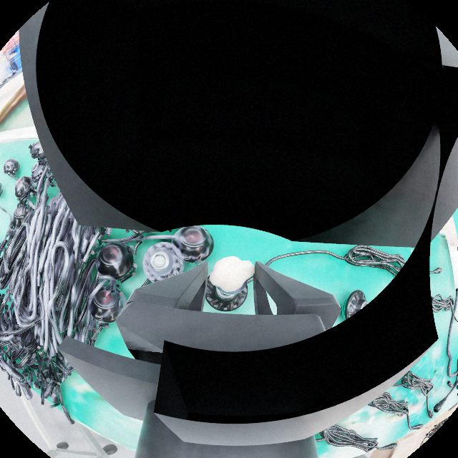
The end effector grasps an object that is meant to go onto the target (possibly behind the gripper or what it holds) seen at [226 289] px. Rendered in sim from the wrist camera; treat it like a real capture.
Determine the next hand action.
Swing the object's rear end 3° right and 4° down in the image, pivoting on its leading end. Move the object 1.2 mm left and 6.5 mm down in the image. Then guide it straight on.
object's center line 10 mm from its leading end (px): [230, 275]
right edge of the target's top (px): [237, 289]
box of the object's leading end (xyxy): [213, 261, 247, 295]
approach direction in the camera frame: [-0.07, 0.35, 0.93]
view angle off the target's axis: 5°
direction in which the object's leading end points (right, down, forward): [-0.02, 0.41, 0.91]
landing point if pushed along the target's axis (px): [228, 281]
